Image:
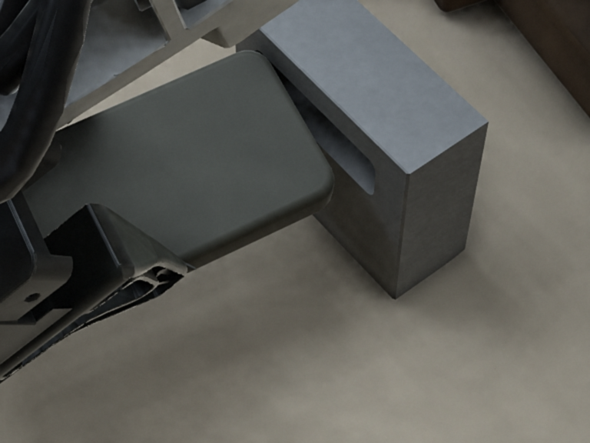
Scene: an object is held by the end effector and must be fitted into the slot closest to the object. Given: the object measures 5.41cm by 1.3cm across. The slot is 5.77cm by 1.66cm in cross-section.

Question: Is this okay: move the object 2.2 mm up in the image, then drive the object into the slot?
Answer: No. That move goes the wrong way. Tilt the object's rear end 7° down in the image and 8° closer to the camera, pivoting on its leading end. Roll it 11° counterclockwise, as seen from its rear end. Move the object 2.2 mm down in the image. Then slide it straight in.
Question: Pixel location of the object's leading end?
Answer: (300, 120)
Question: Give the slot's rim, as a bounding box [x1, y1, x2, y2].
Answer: [254, 50, 375, 194]
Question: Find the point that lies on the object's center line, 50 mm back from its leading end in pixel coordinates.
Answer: (149, 189)
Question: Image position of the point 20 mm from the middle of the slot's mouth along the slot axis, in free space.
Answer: (260, 154)
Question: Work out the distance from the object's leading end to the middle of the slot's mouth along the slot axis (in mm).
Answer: 3.9 mm
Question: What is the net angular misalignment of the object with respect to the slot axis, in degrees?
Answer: 11°
